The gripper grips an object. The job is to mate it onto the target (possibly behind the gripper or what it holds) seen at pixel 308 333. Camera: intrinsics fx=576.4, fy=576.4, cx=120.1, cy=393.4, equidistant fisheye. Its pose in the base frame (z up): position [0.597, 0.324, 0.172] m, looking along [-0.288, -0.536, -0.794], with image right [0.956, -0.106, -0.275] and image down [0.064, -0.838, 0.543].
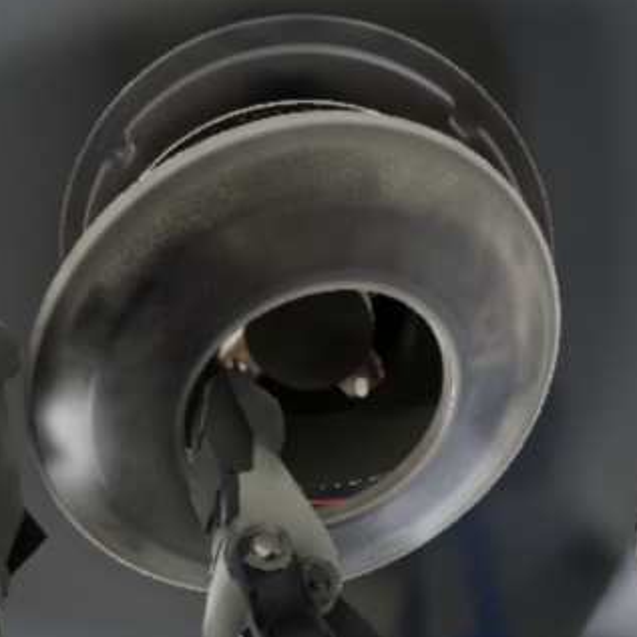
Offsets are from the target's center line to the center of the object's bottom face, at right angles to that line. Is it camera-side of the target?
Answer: Yes.
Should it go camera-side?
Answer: No.
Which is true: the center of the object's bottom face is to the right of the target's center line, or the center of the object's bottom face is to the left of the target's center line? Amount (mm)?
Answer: 3 mm right
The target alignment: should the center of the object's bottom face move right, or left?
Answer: left
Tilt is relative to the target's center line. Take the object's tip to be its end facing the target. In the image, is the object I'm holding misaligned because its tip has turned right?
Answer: No
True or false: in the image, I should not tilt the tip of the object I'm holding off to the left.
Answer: True
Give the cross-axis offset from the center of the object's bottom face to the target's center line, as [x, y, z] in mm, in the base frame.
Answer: [-2.6, -1.6, 0.0]
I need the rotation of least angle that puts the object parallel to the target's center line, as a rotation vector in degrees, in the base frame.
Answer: [-2, -17, 0]
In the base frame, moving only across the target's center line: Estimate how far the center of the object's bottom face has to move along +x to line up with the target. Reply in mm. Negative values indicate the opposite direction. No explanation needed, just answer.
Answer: -3
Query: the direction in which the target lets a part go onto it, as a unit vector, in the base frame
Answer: [0.00, 0.00, -1.00]
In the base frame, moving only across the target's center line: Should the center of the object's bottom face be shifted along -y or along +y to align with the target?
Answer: -y
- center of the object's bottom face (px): [319, 411]
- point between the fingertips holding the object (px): [109, 393]
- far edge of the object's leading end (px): [309, 583]
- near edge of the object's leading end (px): [310, 110]
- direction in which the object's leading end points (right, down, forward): [-0.02, -0.56, 0.83]
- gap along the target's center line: 43 mm
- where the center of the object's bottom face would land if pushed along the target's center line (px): [317, 329]
